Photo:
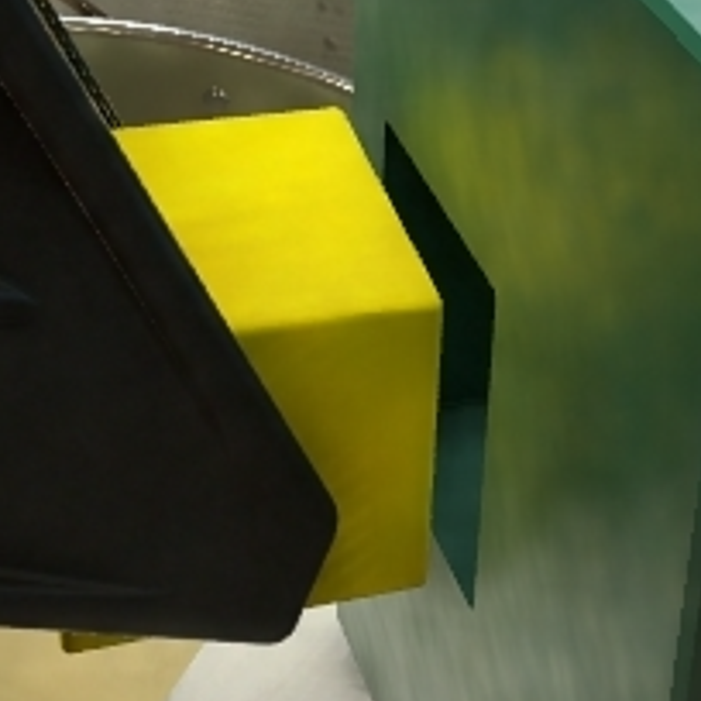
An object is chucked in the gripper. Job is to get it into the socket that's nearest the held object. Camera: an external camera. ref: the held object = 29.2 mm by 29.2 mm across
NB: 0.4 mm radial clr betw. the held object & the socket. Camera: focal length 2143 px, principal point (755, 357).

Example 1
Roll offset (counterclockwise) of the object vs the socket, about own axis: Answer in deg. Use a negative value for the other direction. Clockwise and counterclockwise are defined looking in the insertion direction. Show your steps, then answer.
Across its leading end, its midline runs from (380, 478) to (390, 196)
Matched to the socket, that would run from (384, 487) to (386, 188)
So it's rolled about 5° clockwise
So: -5
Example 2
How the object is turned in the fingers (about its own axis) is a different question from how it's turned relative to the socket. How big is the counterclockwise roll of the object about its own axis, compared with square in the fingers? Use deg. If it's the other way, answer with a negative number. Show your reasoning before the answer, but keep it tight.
Across its leading end, its midline runs from (380, 478) to (390, 196)
Square in the fingers, that would run from (388, 494) to (381, 181)
So it's rolled about 10° clockwise
So: -10
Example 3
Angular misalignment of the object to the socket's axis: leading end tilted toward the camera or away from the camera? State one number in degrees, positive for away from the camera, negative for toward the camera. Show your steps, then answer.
Leading end at (385, 344)
10 mm back along its center line: (265, 361)
If it were straight, that would be at (265, 357)
The difference has a component of 0.2 px away from the camera
At about 2.45 px/mm, that's 0.2 / 2.45 = 0.1 mm
Its back end leans asin(0.1 / 10) = 1° that way, so its leading end points toward the camera
So: -1
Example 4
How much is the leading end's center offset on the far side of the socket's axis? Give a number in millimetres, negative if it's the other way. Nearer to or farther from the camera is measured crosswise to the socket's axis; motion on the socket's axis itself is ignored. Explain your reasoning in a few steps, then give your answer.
Leading end at (385, 344), socket at (428, 360)
Gap along the axis ≈ 2.6 mm
Pushed straight in, it lands at (415, 340)
Its miss has a component of 10.1 px away from the camera
Scale that way ≈ 3.21 px/mm
Offset = 10.1 / 3.21 = 3.1 mm
So: 3.1
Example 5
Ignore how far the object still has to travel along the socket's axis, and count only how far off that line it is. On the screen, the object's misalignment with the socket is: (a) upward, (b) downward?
(a) upward
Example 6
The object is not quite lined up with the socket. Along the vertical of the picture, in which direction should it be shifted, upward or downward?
Downward
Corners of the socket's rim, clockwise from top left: (385, 117), (496, 292), (473, 613), (373, 415)
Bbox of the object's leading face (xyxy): [336, 103, 445, 589]
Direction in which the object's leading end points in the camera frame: [0.91, -0.14, 0.40]
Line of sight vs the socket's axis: 75°
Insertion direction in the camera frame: [0.91, -0.11, 0.41]
